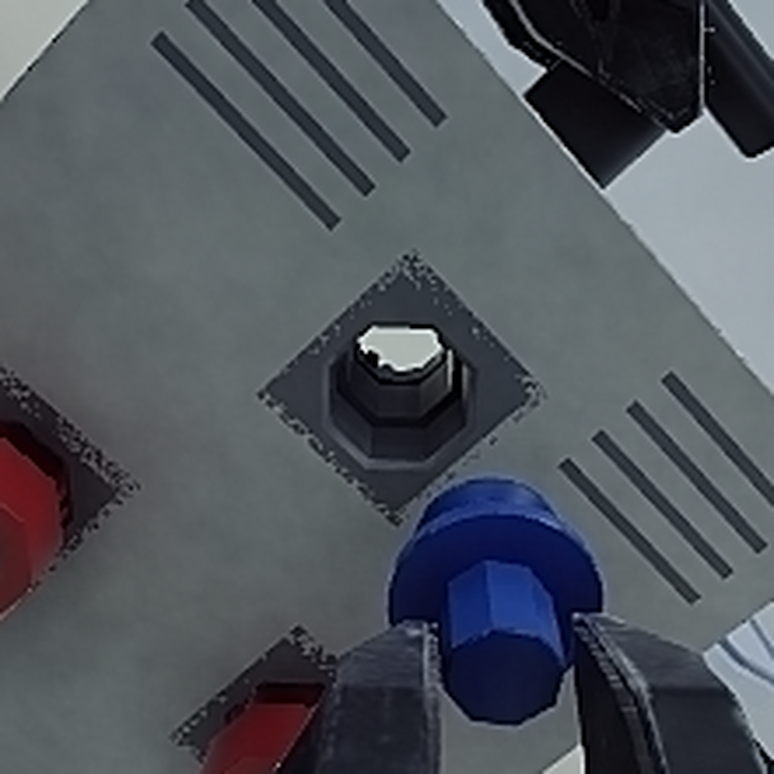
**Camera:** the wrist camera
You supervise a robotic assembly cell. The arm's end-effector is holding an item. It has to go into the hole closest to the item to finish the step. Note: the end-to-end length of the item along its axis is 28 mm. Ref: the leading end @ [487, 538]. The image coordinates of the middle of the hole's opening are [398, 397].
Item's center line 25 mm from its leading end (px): [502, 660]
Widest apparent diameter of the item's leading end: 142 px
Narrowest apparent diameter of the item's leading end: 125 px
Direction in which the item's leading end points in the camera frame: [0.00, -0.38, 0.92]
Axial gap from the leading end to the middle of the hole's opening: 19 mm
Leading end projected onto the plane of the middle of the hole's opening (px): [476, 476]

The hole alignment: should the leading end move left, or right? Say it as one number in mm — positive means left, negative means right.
10

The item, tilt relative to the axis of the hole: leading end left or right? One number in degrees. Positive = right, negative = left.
1

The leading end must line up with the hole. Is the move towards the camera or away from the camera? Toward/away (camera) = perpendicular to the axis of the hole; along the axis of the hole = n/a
Towards

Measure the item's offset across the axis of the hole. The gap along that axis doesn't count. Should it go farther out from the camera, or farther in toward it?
Farther in toward the camera, 12 mm.

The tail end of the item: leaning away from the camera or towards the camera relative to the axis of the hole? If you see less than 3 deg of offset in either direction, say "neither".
neither
